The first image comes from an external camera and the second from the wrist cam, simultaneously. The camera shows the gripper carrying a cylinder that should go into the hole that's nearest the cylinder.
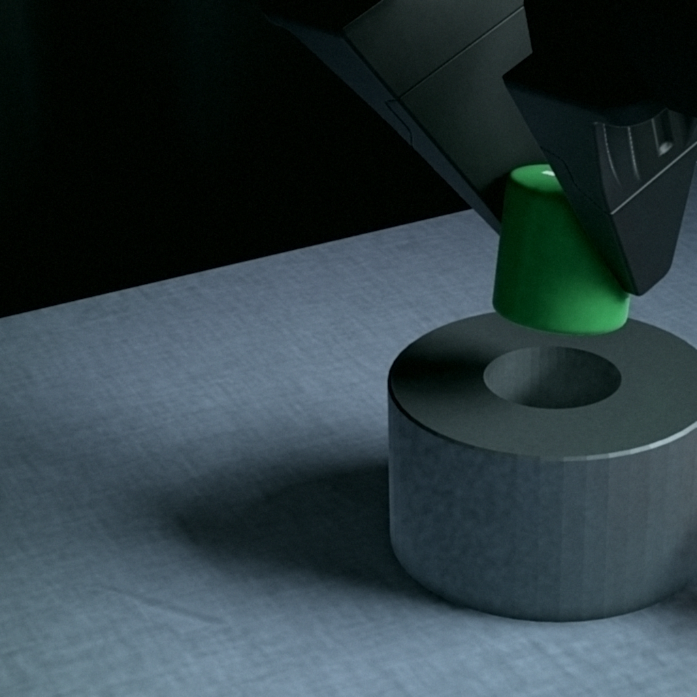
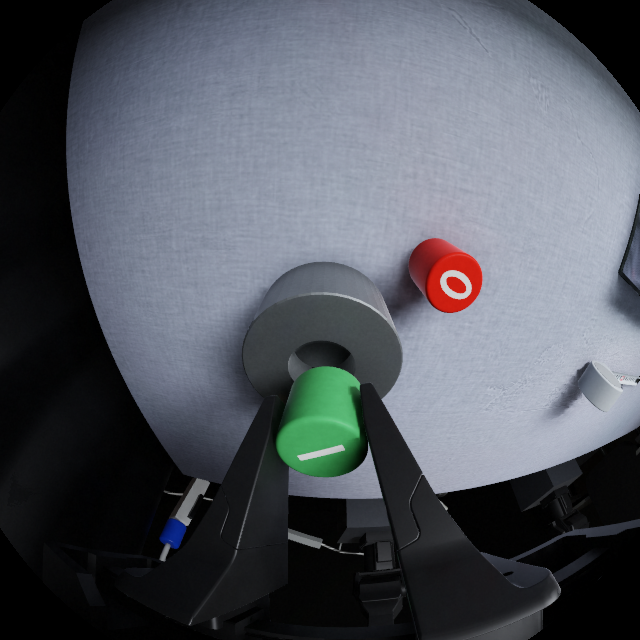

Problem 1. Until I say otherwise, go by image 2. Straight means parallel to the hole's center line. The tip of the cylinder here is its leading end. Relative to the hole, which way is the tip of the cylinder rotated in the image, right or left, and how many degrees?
Right, 3.4 degrees
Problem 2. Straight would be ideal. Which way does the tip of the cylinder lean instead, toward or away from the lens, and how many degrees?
Away from the lens, 9.1°
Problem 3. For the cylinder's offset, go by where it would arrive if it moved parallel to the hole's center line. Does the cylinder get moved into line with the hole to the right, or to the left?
left
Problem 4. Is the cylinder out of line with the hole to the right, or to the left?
right
